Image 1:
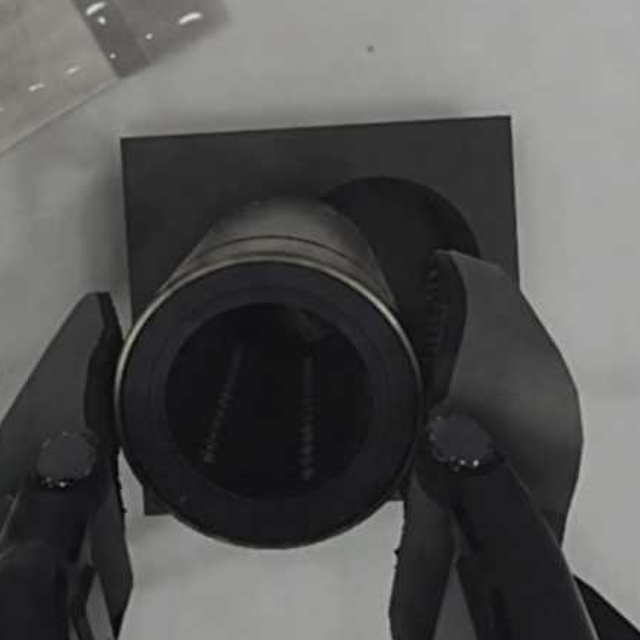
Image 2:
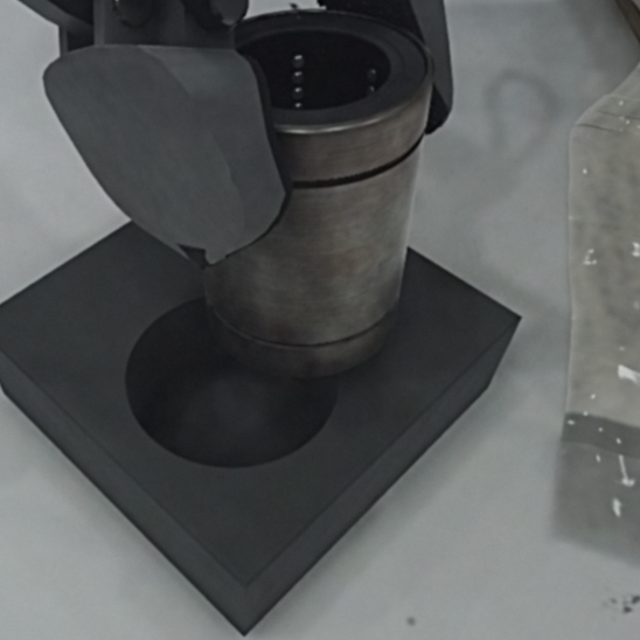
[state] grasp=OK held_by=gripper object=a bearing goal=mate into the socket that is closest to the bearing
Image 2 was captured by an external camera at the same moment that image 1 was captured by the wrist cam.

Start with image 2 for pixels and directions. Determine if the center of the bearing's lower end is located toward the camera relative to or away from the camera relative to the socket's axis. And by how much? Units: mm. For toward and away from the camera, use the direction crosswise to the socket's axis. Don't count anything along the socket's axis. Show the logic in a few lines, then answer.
Image 2: leading end at [300, 308], socket at [232, 373]
Image 1: leading end at [285, 285], socket at [381, 276]
Let g be the gap along the axis, d the offset away from image 2's camera, and s the offset to the right in image 2
s ≈ 17.6 mm
In image 2 it looks 17.9 mm out along the axis: 0.59 g + 0.81 d - 0.06 s = 17.9
In image 1 it looks -22.3 mm across the axis (right is positive): -1.0 d - 0.08 s = -22.3
Solving: g = 3.4 mm, d = 20.9 mm
So: 20.9 mm away

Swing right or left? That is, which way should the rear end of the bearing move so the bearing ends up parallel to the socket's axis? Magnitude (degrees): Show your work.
Leading end at [300, 308]
50 mm back along its center line: [304, 147]
If it were straight, that would be at [316, 159]
The difference has a component of 12.5 px left
At about 4.48 px/mm, that's 12.5 / 4.48 = 2.8 mm
Its rear end leans asin(2.8 / 50) = 3° that way, so its leading end points right
So: 3° right

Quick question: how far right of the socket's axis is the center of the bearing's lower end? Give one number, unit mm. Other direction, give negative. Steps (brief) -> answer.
Leading end at [300, 308], socket at [232, 373]
Gap along the axis ≈ 3.5 mm
Pushed straight in, it lands at [299, 316]
Its miss has a component of 64.6 px right
Scale that way ≈ 3.66 px/mm
Offset = 64.6 / 3.66 = 17.7 mm
So: 17.7

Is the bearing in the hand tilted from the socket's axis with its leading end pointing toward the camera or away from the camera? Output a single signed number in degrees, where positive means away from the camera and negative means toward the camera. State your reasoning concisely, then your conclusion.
If it were straight, the bearing would be seen about 41° from end-on
It's seen about 46° from end-on
Its rear end leans 46 - 41 = 5° away from the camera, so its leading end points toward the camera
So: -5
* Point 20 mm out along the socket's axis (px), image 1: [393, 289]
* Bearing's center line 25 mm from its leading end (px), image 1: [281, 315]
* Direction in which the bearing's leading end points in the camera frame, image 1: [0.02, -0.12, 0.99]
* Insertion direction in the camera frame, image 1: [0.00, -0.02, 1.00]
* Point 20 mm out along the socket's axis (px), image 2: [231, 325]
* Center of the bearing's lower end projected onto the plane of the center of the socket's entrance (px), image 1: [285, 283]
